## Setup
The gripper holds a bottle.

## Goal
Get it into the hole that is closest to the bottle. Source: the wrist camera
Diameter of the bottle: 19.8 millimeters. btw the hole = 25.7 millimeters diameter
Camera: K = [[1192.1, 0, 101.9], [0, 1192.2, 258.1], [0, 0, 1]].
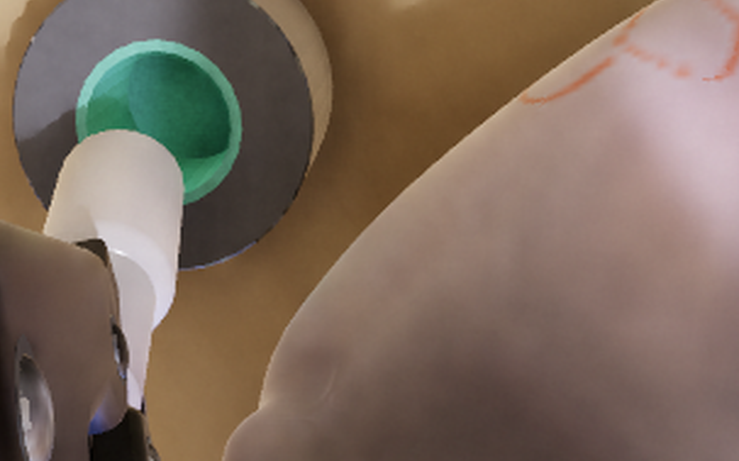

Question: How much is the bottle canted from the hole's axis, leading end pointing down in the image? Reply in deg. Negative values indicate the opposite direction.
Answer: -12.1

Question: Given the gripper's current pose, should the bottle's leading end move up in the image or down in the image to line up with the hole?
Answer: Up
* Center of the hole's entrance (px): x=157, y=125
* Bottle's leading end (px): x=122, y=183
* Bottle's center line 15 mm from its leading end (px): x=113, y=229
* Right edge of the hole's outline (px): x=231, y=130
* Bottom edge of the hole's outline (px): x=156, y=197
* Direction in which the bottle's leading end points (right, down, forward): [0.10, -0.51, 0.85]
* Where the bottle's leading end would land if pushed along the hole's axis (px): x=151, y=154
